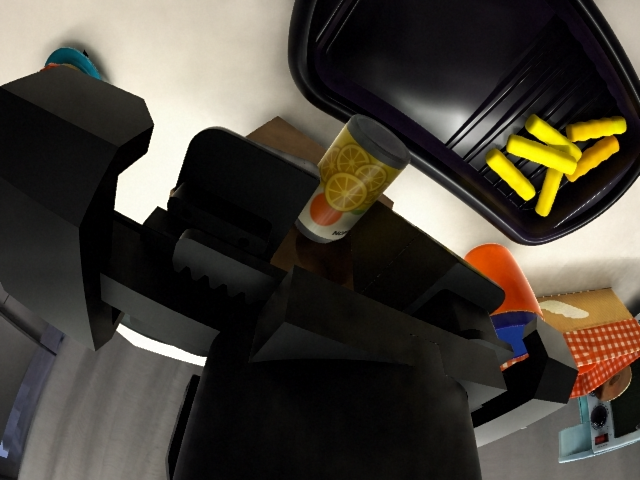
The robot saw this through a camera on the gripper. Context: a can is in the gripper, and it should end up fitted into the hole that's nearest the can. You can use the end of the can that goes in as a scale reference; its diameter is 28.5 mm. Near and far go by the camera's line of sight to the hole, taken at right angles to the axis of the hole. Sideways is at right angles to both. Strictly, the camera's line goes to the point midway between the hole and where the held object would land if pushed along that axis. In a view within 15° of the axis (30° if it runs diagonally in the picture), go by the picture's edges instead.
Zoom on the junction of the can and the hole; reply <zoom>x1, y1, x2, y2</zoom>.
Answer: <zoom>200, 90, 470, 360</zoom>
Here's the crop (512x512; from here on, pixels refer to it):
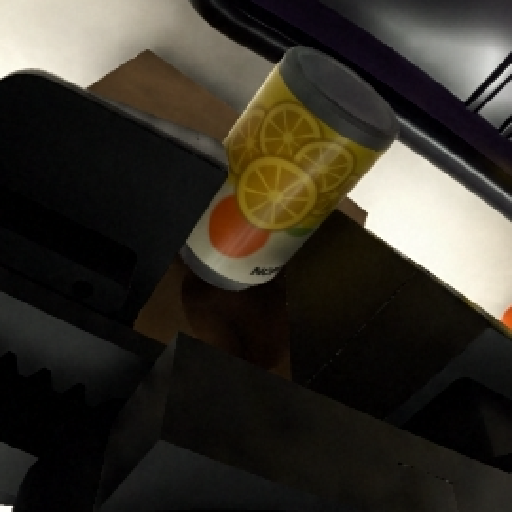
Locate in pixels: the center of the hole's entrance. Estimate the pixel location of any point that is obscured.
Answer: [241, 309]
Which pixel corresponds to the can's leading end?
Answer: [217, 252]
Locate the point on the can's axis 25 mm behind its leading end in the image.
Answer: [272, 182]
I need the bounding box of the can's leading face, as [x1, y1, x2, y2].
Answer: [174, 216, 258, 292]
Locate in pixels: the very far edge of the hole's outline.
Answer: [269, 275]
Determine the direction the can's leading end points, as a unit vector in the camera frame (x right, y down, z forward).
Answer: [-0.50, 0.59, 0.63]
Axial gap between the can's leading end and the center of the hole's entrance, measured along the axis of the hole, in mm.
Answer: 7.2 mm
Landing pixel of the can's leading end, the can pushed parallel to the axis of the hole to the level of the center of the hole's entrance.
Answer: [204, 268]
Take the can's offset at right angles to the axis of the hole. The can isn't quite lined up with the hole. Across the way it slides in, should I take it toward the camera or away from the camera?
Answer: toward
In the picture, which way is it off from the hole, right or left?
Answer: left
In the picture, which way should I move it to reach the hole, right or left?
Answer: right
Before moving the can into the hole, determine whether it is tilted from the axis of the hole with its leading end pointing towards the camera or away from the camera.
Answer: Towards
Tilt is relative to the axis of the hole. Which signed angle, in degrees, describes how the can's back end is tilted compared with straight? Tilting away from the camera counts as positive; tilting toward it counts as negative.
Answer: +5°
